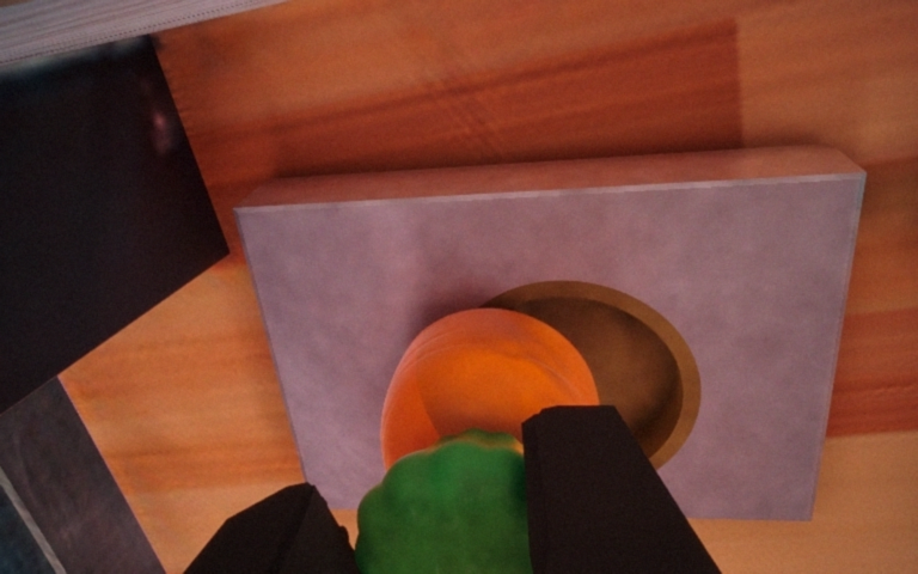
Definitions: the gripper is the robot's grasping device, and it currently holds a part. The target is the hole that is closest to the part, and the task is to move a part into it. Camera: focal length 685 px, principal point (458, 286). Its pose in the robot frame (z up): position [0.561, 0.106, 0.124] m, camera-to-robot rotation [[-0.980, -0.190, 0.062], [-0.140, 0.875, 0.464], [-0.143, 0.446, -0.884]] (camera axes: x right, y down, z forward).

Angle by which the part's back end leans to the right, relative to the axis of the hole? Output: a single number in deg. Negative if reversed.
1
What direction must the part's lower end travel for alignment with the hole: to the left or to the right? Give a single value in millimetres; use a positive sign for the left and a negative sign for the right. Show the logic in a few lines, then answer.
Leading end at (492, 403), hole at (565, 396)
Gap along the axis ≈ 5.7 mm
Pushed straight in, it lands at (495, 385)
Its miss has a component of 70.3 px to the left
Scale that way ≈ 5.35 px/mm
Offset = 70.3 / 5.35 = 13.1 mm
So: -13.1
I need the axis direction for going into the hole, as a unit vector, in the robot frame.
[0.00, 0.00, -1.00]
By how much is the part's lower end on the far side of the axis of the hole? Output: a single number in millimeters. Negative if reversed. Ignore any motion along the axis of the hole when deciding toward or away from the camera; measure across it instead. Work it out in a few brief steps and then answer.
Leading end at (492, 403), hole at (565, 396)
Gap along the axis ≈ 5.7 mm
Pushed straight in, it lands at (495, 385)
Its miss has a component of 3.8 px nearer to the camera
Scale that way ≈ 4.39 px/mm
Offset = 3.8 / 4.39 = 0.9 mm
So: -0.9
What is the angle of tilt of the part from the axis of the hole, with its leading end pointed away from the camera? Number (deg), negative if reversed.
9
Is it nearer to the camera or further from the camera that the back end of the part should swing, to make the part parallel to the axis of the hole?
further
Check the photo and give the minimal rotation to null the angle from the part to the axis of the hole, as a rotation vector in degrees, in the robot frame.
[-9, 0, 0]
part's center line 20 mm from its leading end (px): (483, 464)
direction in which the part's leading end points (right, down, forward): [0.12, -0.31, 0.94]
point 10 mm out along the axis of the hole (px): (564, 430)
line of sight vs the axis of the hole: 35°
